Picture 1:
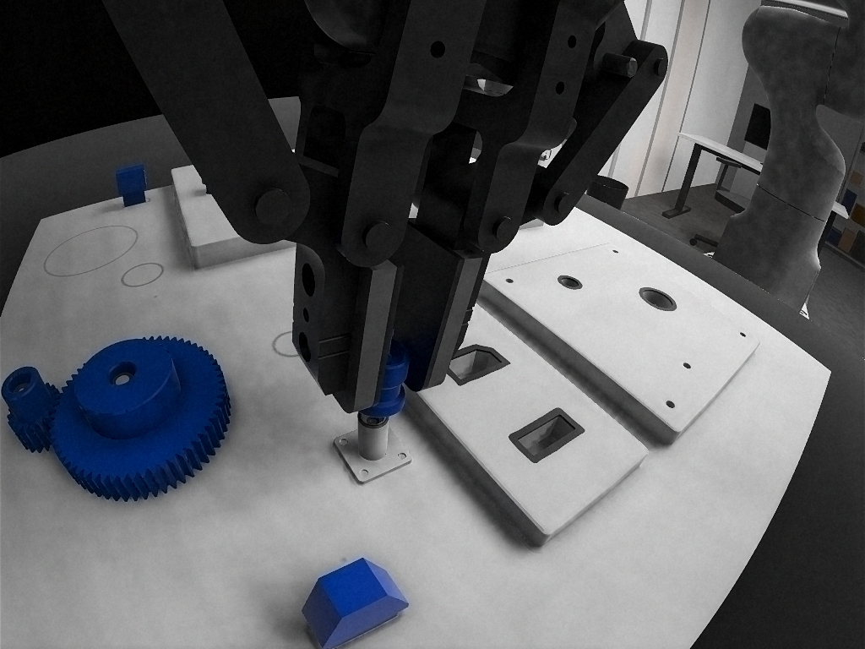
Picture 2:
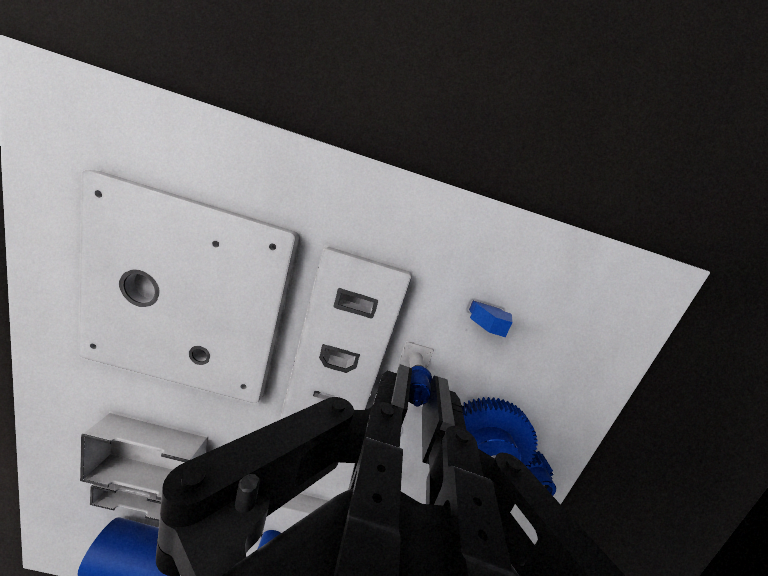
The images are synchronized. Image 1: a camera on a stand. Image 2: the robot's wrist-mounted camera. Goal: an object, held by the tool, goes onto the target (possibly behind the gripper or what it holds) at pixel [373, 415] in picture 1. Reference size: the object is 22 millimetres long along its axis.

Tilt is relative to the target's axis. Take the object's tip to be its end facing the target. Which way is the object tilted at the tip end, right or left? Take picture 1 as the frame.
Left
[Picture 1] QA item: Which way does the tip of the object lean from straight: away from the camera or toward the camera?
The tip leans 6° toward the camera.
